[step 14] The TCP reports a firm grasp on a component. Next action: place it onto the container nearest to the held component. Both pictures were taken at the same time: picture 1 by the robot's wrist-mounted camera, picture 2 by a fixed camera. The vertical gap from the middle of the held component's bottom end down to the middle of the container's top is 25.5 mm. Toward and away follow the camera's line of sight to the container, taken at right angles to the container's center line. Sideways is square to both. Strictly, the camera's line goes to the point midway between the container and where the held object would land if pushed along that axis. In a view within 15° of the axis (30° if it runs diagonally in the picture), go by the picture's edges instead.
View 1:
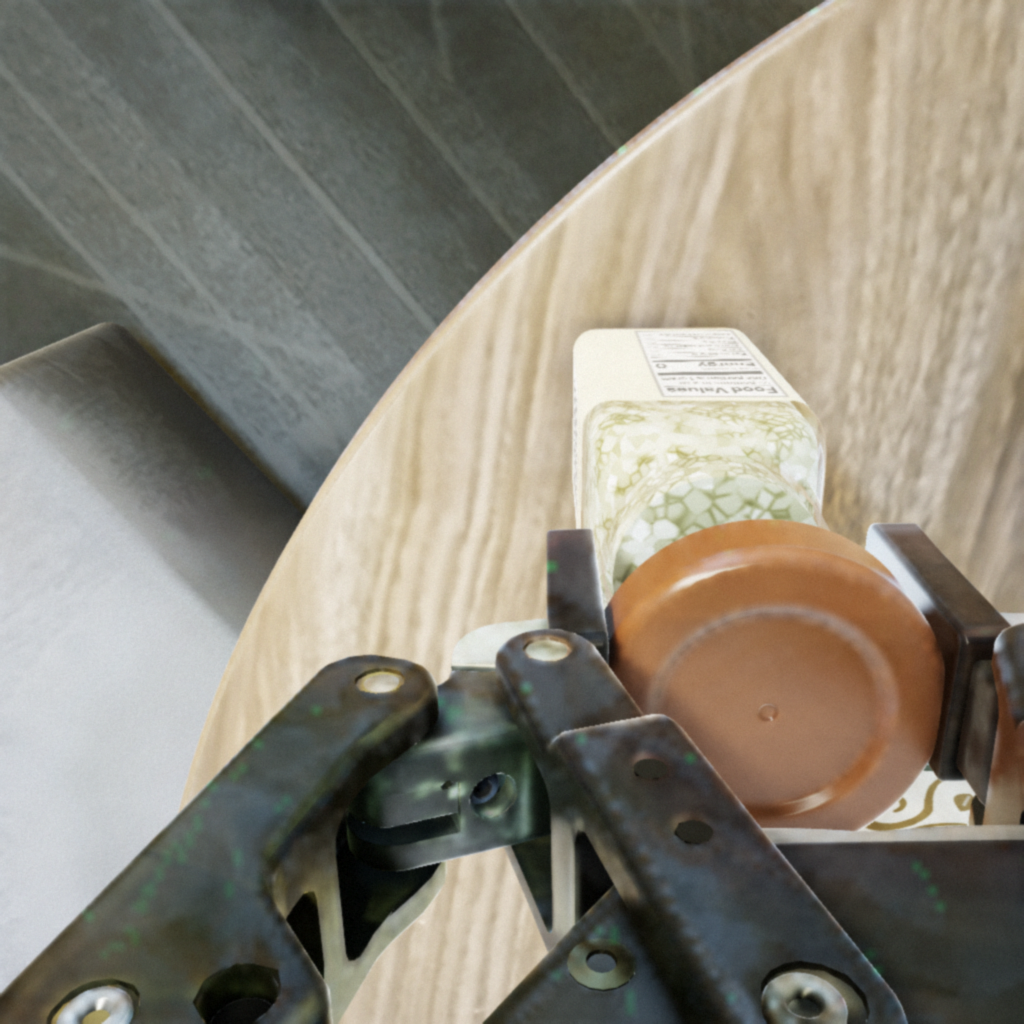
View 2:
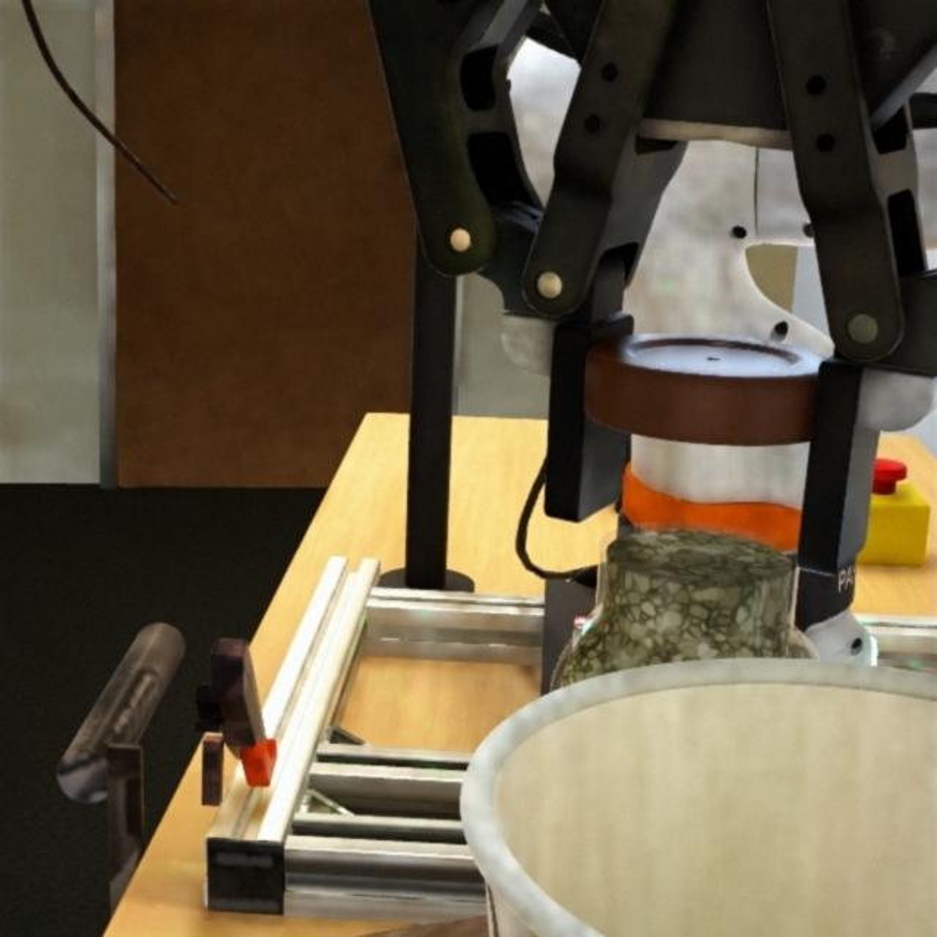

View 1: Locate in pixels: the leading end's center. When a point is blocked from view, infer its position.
[753, 671]
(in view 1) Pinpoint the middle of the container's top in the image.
[720, 580]
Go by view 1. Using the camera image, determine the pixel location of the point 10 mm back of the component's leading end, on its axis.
[767, 709]
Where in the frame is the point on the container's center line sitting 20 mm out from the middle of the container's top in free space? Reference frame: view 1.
[743, 638]
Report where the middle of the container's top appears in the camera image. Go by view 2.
[698, 549]
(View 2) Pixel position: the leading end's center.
[708, 418]
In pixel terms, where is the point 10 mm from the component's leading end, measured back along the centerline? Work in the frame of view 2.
[712, 363]
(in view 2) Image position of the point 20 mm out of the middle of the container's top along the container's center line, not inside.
[707, 445]
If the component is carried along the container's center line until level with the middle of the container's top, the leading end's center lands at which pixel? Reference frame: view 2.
[697, 553]
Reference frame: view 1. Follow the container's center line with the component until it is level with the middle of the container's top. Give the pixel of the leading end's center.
[723, 593]
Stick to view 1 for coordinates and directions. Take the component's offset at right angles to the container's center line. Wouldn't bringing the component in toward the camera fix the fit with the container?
Yes
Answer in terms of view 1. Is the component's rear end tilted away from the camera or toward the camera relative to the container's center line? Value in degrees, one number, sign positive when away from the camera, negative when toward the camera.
-0.9
